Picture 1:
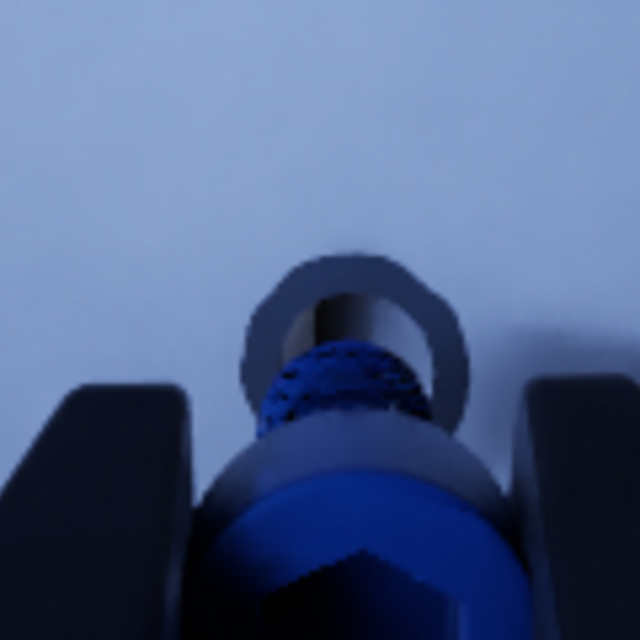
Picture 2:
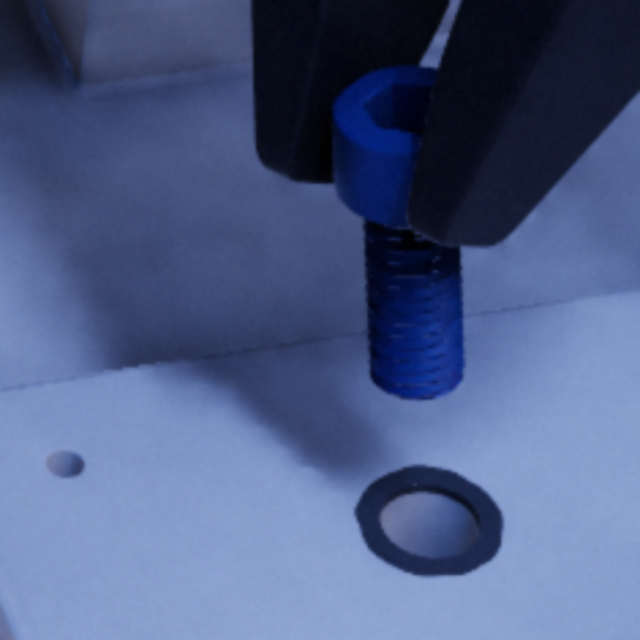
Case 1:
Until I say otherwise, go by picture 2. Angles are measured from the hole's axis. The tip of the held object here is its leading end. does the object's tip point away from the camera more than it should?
no
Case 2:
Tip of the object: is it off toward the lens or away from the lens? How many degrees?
Toward the lens, 5°
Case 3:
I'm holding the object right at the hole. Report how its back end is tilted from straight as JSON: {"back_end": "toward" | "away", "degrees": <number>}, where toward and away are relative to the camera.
{"back_end": "away", "degrees": 5}
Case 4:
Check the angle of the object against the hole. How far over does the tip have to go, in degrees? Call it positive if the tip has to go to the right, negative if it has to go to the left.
-10°
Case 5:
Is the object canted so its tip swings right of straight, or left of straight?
Right
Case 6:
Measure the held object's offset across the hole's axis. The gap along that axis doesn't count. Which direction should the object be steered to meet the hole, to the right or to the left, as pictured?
It should be steered to the right.
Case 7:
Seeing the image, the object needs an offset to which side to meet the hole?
The right
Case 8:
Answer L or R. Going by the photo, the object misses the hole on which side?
L
